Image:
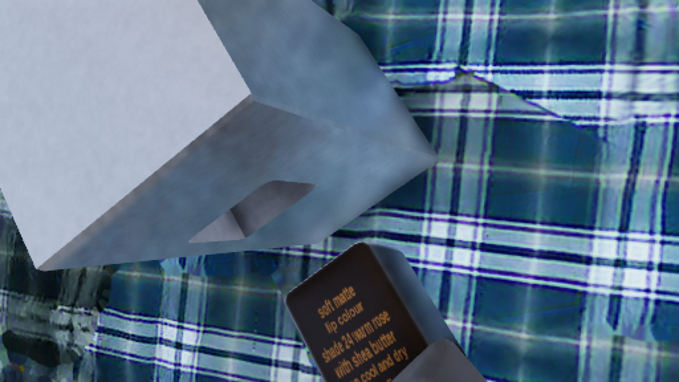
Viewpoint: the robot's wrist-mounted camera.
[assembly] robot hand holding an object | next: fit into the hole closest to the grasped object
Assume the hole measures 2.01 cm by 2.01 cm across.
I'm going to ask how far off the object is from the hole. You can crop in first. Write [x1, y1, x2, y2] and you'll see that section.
[70, 2, 450, 382]
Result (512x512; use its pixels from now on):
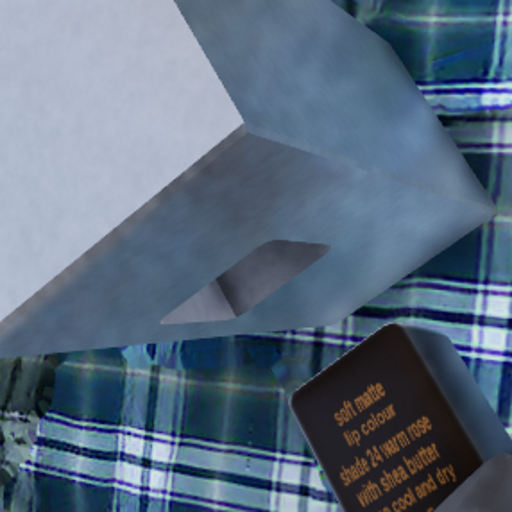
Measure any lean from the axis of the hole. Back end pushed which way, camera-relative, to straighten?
Away from the camera.
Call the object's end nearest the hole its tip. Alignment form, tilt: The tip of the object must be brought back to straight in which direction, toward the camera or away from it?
The tip must be brought back 9° toward the camera.
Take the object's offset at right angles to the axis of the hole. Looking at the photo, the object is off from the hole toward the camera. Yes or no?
No
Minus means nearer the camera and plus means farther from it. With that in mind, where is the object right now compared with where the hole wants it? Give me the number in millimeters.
+4 mm
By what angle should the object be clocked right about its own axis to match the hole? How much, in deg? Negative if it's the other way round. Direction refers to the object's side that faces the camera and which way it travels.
-1
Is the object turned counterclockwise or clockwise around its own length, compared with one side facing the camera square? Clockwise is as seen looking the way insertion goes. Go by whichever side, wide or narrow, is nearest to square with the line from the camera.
Counterclockwise
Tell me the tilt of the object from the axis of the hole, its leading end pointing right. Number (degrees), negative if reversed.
1
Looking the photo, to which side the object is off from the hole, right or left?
Right
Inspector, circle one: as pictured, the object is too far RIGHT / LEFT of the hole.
Right
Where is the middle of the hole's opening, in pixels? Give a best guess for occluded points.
(250, 283)
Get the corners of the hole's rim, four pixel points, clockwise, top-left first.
(153, 325), (268, 238), (337, 245), (235, 319)
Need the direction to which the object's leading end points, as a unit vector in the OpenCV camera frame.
[-0.47, -0.79, 0.38]
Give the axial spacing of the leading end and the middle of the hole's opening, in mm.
16
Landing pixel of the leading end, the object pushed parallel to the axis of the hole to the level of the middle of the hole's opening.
(308, 260)
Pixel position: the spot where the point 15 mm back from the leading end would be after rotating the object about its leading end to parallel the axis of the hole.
(422, 457)
